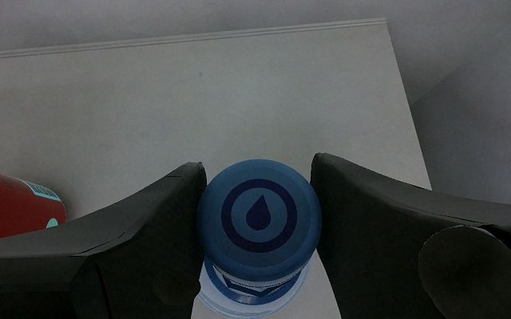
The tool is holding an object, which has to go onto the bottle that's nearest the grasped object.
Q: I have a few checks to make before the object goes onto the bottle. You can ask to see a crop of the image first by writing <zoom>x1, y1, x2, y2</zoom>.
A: <zoom>150, 99, 370, 319</zoom>
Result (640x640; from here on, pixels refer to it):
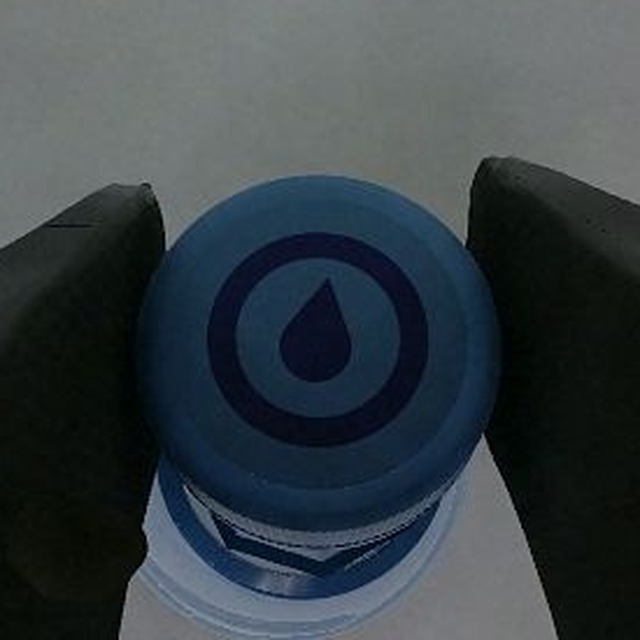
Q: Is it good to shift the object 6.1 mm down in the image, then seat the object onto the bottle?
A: Not yet. Swing the object's back end 3° right and 10° down in the image, pivoting on its leading end. Then make that move, and guide it straight on.
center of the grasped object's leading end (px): (317,374)
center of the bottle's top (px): (310,441)
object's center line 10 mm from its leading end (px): (317,345)
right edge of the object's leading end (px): (483,372)
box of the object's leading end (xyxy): [151, 221, 483, 551]
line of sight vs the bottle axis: 3°
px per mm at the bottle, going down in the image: 10.4
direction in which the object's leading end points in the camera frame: [0.01, 0.43, 0.90]
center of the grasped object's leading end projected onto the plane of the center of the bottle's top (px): (313,378)
